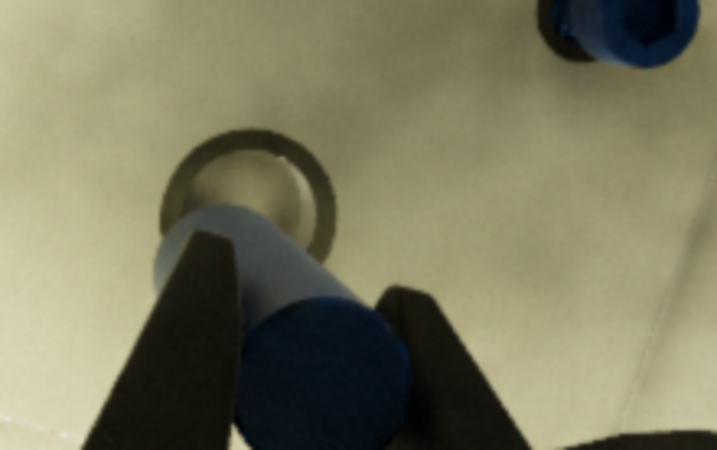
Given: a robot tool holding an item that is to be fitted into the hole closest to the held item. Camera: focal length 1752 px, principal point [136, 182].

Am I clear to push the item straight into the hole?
Not yet. Shift the item 0.007 m to the right and 0.004 m toward the top of the picture. Then guide it straight in.
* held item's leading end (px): [222, 273]
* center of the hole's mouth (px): [249, 219]
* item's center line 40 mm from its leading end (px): [299, 362]
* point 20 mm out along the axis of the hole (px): [286, 244]
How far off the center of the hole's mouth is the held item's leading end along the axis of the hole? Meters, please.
Unclear when looking along the axis: probably 0.000 to 0.022 m. A look from the side would help.
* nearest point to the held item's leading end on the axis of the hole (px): [279, 239]
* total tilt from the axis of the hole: 2.2°
